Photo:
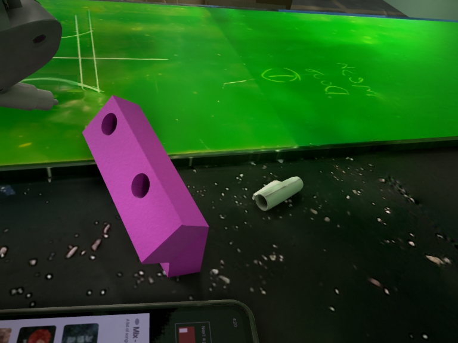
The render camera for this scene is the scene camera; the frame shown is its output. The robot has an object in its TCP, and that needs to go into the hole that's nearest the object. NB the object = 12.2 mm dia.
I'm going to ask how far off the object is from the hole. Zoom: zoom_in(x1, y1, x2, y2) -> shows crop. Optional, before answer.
zoom_in(0, 0, 210, 210)
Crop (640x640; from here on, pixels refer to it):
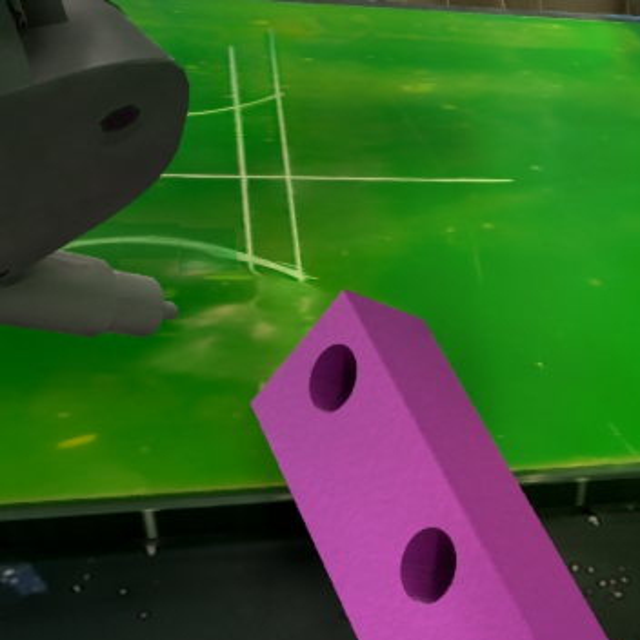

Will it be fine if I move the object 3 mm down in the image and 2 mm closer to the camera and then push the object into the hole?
Not yet. Swing the object's back end 7.3° up in the image and 7.4° farther from the camera, pivoting on its leading end. Then make that move, and slide it straight in.
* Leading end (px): (176, 312)
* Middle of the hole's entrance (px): (332, 378)
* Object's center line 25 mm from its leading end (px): (31, 287)
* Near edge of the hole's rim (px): (354, 385)
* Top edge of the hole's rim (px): (343, 344)
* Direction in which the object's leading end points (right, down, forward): [0.47, -0.01, 0.88]
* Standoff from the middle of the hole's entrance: 32 mm
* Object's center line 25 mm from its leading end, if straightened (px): (24, 262)
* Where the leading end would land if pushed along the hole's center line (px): (331, 362)
